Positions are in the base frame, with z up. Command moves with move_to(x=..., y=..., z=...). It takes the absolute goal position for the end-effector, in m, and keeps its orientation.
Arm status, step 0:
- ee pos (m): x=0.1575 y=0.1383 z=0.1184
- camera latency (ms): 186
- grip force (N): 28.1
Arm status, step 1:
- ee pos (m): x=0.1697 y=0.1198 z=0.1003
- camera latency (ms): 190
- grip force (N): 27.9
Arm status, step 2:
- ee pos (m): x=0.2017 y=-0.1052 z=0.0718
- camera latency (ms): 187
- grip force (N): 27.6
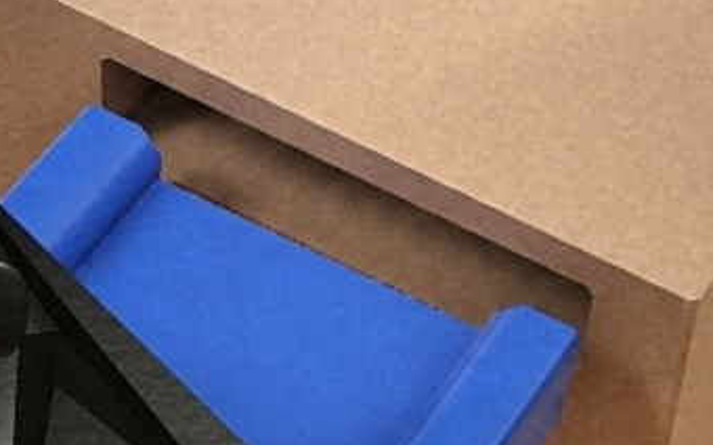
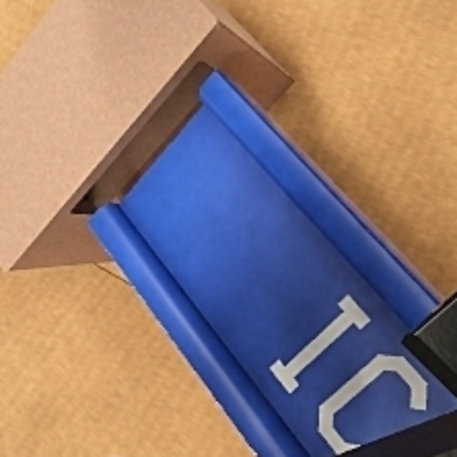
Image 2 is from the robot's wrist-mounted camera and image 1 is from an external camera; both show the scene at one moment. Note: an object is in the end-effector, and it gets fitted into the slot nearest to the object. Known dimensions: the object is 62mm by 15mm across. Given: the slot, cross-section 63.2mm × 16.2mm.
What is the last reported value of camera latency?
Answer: 187 ms

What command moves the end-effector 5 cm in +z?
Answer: move_to(x=0.2017, y=-0.1052, z=0.1218)
